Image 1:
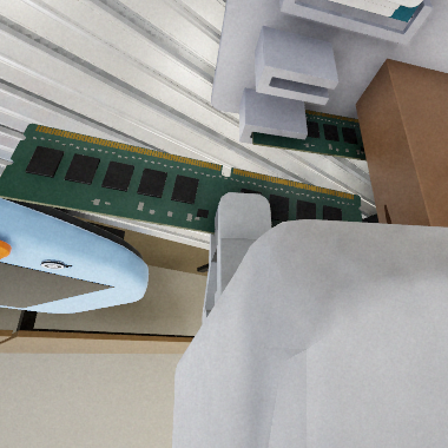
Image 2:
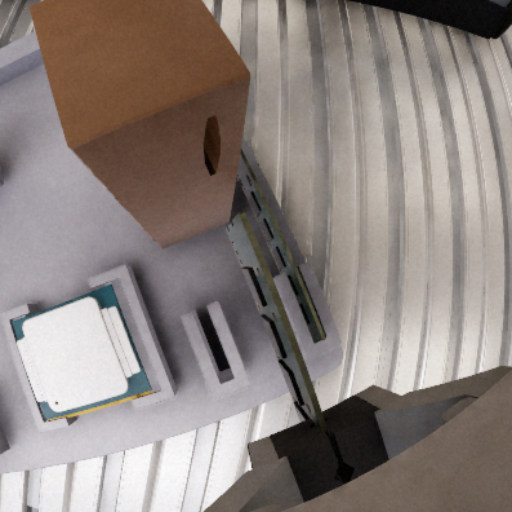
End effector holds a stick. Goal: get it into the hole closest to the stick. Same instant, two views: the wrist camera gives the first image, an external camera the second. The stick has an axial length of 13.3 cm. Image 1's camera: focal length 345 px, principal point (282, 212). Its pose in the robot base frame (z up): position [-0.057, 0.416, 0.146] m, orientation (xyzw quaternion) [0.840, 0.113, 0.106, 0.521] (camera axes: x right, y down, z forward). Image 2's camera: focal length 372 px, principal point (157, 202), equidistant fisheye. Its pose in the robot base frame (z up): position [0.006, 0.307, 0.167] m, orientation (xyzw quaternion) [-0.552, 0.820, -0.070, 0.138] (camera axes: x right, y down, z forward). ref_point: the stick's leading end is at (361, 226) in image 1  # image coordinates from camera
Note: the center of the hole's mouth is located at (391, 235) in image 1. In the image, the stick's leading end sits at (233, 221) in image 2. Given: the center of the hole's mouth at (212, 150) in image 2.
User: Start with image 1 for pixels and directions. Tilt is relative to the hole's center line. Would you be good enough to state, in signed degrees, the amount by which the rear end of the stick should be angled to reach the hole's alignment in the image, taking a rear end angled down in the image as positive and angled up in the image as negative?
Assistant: +6°

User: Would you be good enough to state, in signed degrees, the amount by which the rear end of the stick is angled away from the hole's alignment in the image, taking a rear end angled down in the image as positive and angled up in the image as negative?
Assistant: -6°

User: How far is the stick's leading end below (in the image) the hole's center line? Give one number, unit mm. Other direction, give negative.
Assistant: -3

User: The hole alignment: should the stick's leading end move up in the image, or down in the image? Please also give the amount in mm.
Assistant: Down, 3 mm

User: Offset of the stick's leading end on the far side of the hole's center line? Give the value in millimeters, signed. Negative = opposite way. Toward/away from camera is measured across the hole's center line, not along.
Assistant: -1

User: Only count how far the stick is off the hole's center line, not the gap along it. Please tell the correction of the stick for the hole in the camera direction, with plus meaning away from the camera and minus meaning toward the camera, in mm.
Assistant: +1 mm

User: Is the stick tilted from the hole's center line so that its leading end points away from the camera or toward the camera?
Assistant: Toward

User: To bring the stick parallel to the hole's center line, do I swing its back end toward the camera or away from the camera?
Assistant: Toward
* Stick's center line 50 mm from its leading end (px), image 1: (249, 204)
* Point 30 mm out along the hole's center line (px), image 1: (331, 231)
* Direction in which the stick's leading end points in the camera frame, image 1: [0.95, 0.19, 0.24]
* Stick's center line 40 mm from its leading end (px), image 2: (298, 386)
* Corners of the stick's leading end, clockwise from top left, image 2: (238, 213), (244, 210), (229, 227), (225, 229)
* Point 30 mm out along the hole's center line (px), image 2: (269, 277)
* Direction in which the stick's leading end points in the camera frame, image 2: [-0.37, -0.91, 0.19]
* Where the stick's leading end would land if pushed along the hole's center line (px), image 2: (204, 158)
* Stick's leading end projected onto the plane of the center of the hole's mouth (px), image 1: (393, 228)

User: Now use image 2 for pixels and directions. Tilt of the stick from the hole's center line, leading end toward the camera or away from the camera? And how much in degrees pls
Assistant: Toward, 7°

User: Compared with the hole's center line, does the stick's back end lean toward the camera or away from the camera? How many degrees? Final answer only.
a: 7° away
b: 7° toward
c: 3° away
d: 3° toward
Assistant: a

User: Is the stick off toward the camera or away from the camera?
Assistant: away from the camera

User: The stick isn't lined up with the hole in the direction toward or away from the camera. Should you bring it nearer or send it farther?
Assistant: Nearer
